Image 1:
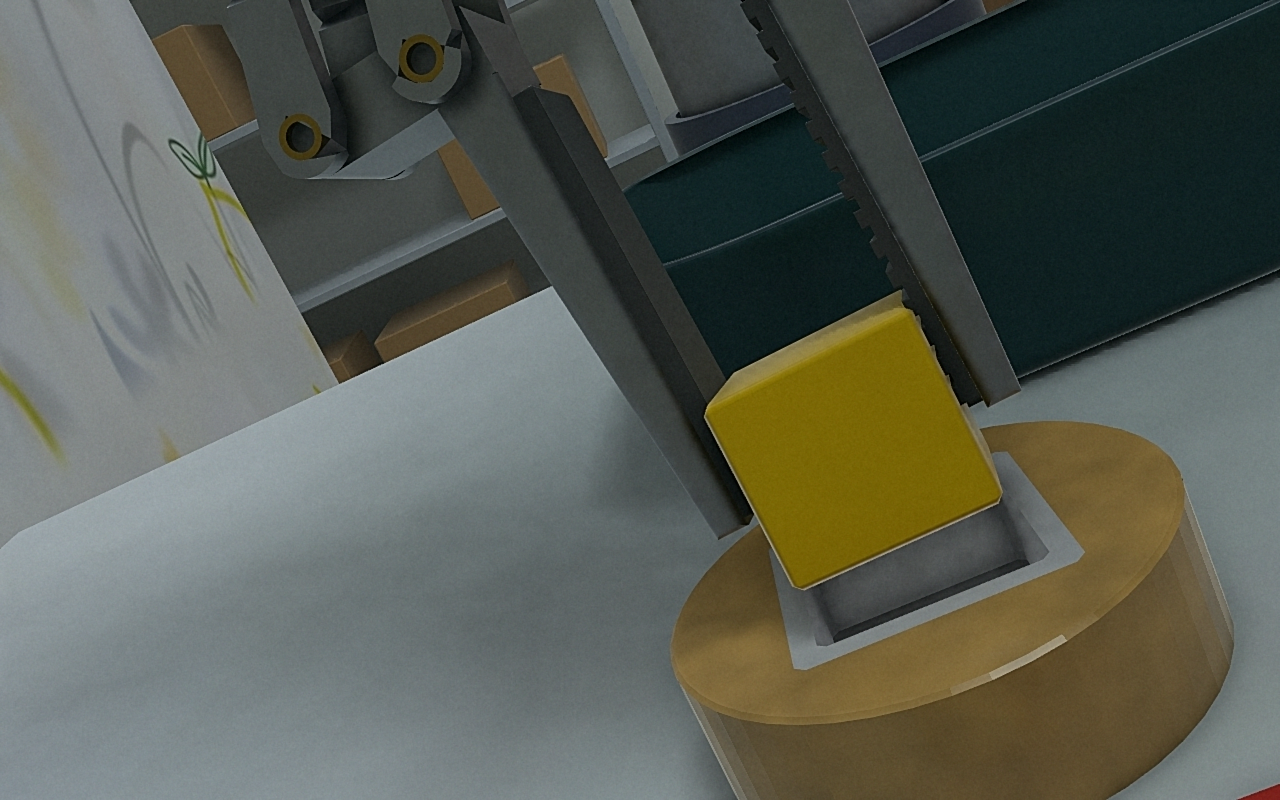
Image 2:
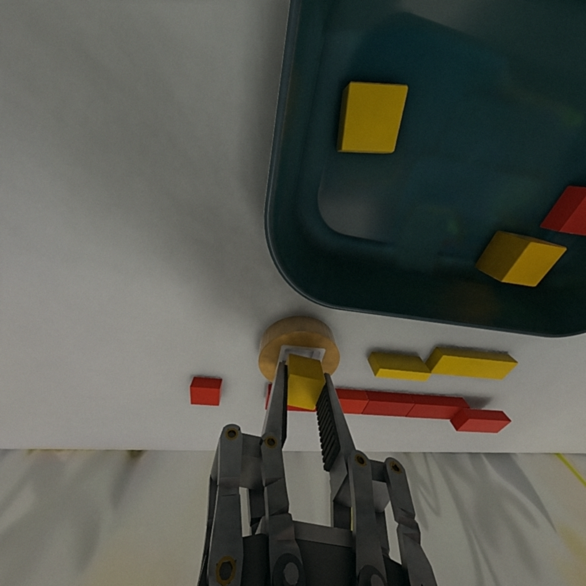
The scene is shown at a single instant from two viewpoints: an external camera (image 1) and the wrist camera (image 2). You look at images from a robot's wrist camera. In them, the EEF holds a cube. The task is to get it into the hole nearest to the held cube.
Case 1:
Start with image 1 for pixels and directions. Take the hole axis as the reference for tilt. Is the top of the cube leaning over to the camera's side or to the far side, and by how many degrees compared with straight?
To the far side, 11 degrees.

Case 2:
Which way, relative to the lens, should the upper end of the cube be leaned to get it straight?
Toward the lens

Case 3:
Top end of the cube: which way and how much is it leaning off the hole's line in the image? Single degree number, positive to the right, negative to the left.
-4°

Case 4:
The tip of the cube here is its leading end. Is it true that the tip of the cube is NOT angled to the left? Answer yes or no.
yes

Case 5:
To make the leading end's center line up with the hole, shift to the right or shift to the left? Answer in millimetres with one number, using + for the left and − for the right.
0.4

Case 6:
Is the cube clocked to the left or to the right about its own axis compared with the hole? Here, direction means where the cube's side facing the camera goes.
left

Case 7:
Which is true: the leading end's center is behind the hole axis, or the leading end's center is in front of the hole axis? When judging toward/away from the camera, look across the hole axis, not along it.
in front

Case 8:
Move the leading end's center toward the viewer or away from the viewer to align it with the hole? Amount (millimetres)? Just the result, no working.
away, 2.1 mm

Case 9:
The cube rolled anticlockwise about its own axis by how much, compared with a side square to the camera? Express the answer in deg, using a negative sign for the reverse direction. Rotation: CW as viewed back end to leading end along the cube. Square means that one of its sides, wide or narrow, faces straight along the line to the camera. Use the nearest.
-7
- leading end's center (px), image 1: (899, 519)
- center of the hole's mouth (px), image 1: (909, 551)
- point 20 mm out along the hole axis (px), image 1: (855, 426)
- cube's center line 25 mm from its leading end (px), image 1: (815, 356)
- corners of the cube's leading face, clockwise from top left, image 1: (810, 533), (991, 451), (1007, 502), (795, 596)
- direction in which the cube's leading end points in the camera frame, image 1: [0.46, 0.88, 0.06]
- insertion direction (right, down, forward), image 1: [0.42, 0.87, 0.27]
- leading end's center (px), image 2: (300, 370)
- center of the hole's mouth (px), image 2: (299, 363)
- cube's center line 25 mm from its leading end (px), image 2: (302, 391)
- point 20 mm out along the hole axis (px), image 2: (301, 382)
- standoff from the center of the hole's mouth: 6.0 mm
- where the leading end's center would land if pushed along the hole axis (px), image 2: (299, 364)
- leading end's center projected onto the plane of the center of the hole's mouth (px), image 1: (915, 556)
